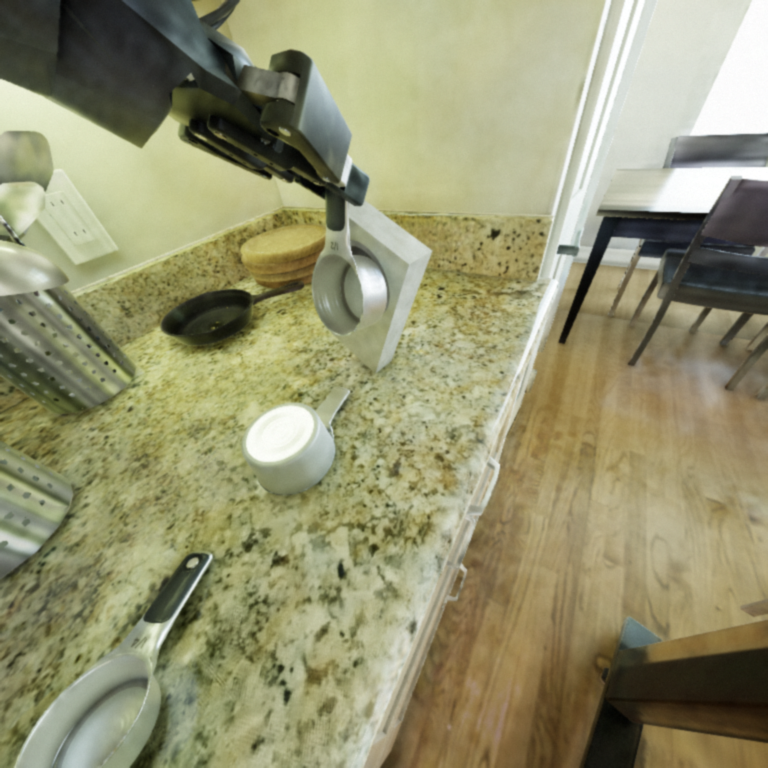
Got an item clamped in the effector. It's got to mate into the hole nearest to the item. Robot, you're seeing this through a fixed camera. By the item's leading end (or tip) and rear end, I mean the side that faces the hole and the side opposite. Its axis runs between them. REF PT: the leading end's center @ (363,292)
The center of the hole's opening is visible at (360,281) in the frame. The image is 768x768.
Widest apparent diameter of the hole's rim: 72 px
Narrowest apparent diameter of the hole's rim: 40 px
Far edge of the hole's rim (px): (345,290)
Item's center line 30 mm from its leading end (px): (339,295)
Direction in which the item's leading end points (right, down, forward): [0.68, -0.32, 0.67]
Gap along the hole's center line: 16.6 mm
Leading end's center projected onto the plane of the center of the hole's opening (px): (374,285)
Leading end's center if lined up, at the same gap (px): (348,287)
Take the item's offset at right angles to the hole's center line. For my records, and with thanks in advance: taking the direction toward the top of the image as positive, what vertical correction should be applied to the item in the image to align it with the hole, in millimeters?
+10.4 mm
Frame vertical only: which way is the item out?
Toward the bottom
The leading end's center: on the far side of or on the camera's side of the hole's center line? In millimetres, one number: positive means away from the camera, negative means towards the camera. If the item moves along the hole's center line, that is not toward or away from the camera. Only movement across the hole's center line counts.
-18.5
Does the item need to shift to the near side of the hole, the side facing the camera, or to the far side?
far
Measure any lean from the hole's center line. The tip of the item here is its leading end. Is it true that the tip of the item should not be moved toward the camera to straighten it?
No
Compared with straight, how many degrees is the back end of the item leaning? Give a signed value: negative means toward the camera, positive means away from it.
-9.6°
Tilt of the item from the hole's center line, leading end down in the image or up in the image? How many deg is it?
Down, 15.1°
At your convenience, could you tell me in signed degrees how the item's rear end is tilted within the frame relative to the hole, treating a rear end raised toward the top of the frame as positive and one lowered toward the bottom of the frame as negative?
+15.1°
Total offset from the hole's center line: 21.2 mm
